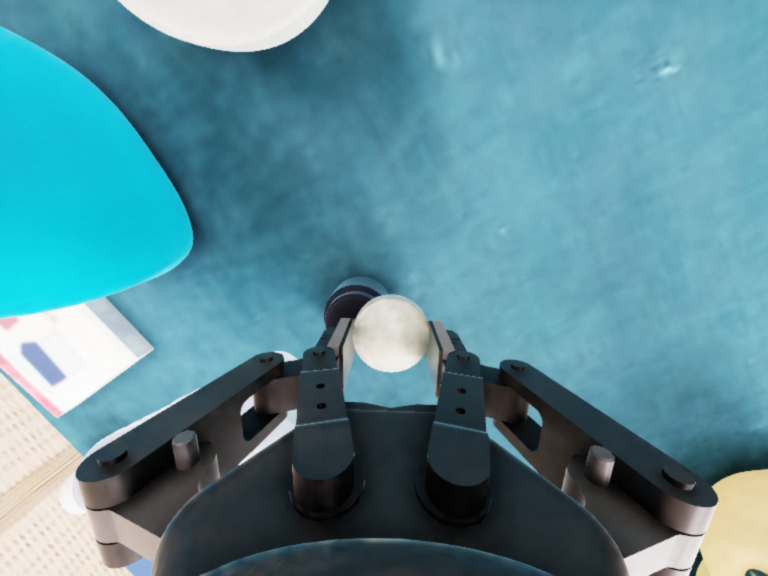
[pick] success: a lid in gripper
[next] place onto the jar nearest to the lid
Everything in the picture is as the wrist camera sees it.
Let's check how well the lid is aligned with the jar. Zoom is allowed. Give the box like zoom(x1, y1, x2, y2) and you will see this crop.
zoom(270, 200, 480, 410)
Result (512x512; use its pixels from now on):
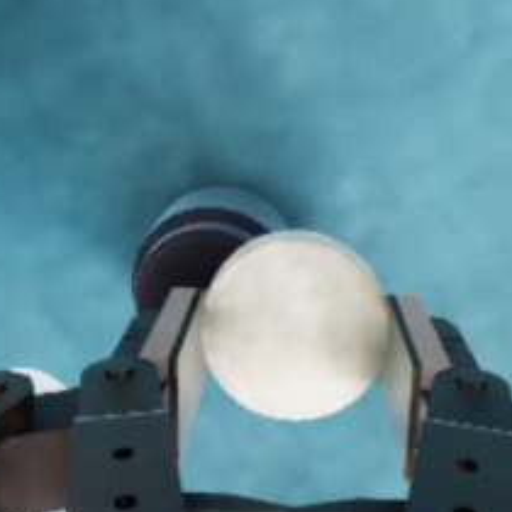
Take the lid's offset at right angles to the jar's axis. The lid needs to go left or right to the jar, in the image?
Left
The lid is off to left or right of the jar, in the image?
Right
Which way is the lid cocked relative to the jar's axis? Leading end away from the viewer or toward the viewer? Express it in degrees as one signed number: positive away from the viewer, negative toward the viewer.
5
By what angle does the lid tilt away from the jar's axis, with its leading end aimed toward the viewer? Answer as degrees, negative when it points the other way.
-5
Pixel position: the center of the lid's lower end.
[294, 316]
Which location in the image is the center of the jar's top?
[206, 303]
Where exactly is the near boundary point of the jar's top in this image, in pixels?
[218, 233]
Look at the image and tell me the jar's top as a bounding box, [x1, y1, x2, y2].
[133, 232, 280, 369]
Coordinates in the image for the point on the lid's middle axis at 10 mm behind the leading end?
[294, 332]
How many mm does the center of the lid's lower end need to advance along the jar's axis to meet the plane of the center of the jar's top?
5 mm
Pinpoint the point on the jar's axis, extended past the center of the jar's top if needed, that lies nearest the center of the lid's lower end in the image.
[203, 312]
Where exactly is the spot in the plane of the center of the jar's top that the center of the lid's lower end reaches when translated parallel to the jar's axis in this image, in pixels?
[295, 307]
